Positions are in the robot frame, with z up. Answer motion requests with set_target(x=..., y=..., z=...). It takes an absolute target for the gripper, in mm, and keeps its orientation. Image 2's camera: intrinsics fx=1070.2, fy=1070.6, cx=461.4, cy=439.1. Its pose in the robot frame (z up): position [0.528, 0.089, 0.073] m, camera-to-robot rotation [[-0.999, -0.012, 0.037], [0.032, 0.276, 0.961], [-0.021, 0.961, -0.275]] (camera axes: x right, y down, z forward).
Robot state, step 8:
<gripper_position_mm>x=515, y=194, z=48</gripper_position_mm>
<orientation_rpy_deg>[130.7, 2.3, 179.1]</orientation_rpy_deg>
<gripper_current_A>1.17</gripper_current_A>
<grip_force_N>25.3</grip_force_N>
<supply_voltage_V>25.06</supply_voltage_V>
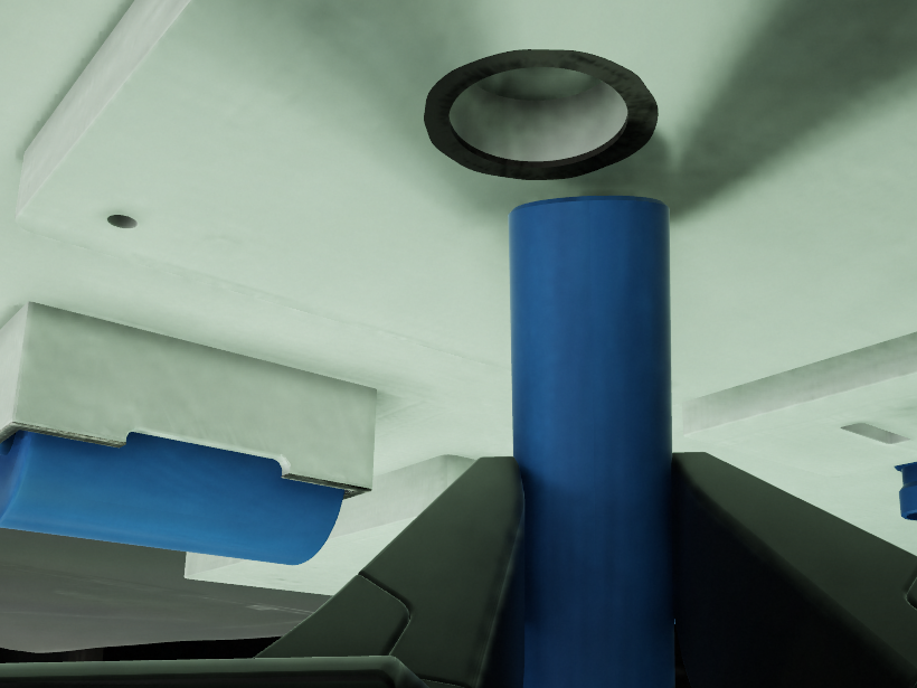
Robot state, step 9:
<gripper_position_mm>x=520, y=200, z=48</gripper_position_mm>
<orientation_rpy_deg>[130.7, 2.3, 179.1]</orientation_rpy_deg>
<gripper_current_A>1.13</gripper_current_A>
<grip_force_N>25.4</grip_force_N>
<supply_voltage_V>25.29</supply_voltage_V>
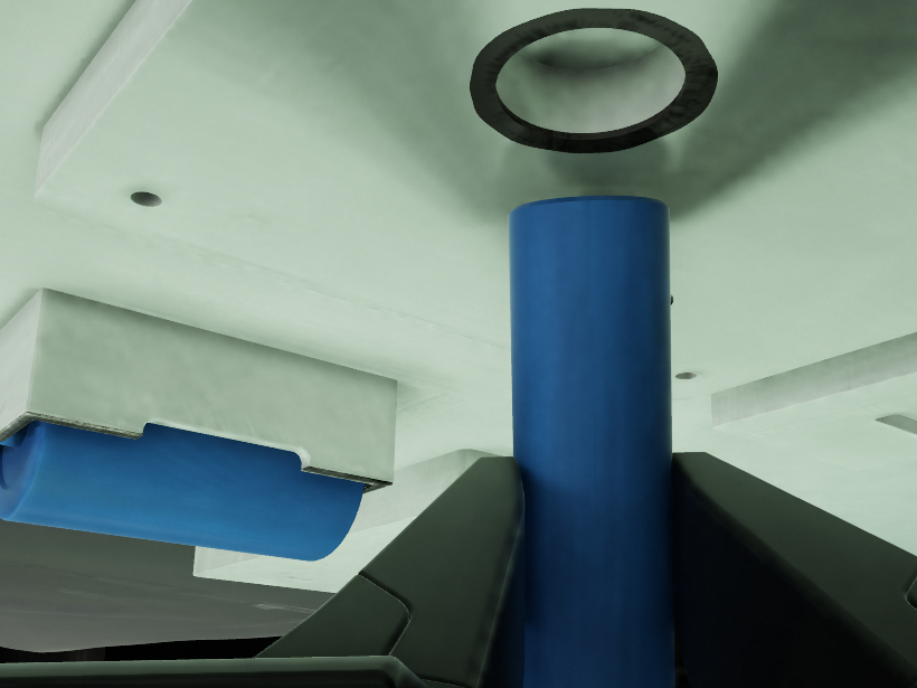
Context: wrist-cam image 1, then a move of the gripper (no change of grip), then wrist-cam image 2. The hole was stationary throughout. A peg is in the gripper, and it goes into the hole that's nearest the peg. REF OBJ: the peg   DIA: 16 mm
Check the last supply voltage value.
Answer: 25.29 V
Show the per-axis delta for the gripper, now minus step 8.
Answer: x=5, y=6, z=0
